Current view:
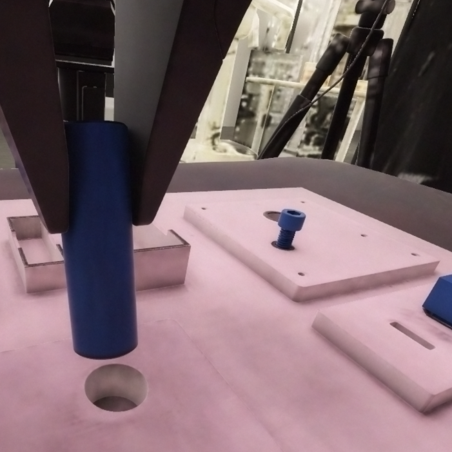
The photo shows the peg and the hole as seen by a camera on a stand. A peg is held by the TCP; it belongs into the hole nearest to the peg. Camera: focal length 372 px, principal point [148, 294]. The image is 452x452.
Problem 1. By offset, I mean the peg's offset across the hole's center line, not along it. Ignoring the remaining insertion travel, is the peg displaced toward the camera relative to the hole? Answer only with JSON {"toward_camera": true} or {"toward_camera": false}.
{"toward_camera": true}
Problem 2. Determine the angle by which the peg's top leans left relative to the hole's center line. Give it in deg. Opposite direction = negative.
7
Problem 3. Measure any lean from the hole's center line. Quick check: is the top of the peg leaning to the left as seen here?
Yes.
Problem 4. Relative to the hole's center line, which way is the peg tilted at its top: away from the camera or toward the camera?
Away
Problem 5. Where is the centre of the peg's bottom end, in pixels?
[106, 345]
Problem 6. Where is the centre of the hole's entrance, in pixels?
[116, 385]
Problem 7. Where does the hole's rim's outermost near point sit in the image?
[115, 411]
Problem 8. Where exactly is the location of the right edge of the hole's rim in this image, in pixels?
[148, 387]
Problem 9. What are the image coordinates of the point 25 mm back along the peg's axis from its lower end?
[98, 245]
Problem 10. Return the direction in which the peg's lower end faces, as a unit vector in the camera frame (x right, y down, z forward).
[0.04, 0.95, 0.29]
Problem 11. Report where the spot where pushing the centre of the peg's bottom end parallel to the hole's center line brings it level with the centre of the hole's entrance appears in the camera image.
[103, 388]
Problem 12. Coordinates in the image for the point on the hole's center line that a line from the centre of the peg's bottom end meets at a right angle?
[120, 343]
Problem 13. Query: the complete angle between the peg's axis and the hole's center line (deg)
17°
